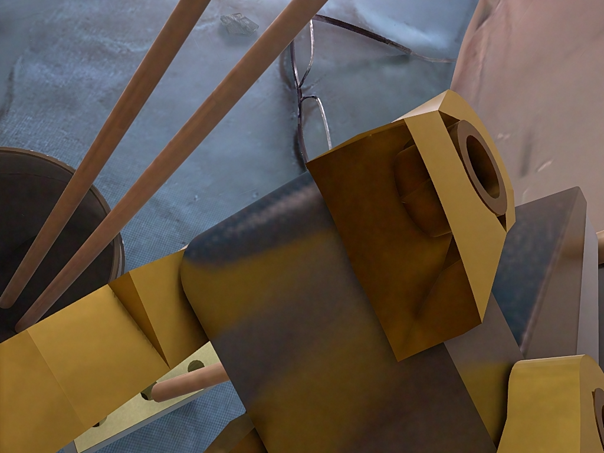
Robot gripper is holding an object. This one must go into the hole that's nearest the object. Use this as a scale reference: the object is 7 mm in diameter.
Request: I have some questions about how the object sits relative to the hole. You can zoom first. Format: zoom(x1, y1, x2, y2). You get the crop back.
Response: zoom(120, 350, 220, 450)
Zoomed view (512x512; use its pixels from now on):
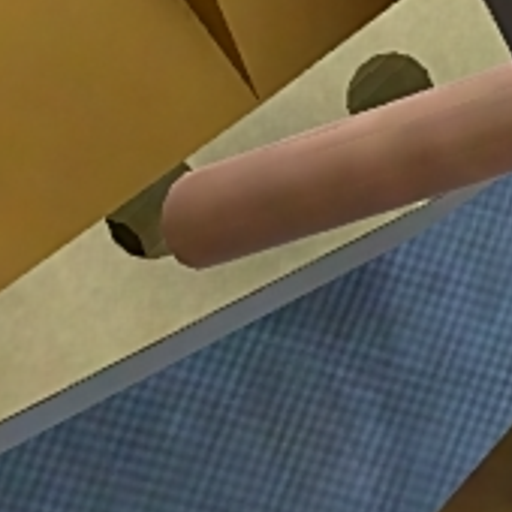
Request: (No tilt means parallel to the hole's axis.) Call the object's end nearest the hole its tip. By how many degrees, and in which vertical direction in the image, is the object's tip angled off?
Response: 4° down
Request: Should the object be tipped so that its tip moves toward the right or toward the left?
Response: Its tip should move toward the right.
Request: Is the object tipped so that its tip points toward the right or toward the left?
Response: Its tip points toward the left.
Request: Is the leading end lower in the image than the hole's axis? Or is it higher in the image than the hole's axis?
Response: lower
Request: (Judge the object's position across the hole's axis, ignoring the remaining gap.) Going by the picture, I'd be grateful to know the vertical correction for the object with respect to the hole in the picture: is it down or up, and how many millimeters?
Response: Up, 3.0 mm
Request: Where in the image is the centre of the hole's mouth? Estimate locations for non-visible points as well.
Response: (157, 207)
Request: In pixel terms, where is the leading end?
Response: (195, 221)
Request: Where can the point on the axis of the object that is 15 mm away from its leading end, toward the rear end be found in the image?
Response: (336, 174)
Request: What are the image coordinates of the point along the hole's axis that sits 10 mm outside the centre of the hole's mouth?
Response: (187, 176)
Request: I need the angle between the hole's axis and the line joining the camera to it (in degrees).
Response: 16°
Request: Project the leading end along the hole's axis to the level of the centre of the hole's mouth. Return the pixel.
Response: (164, 250)
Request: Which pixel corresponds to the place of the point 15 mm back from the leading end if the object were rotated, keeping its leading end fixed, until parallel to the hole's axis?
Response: (247, 171)
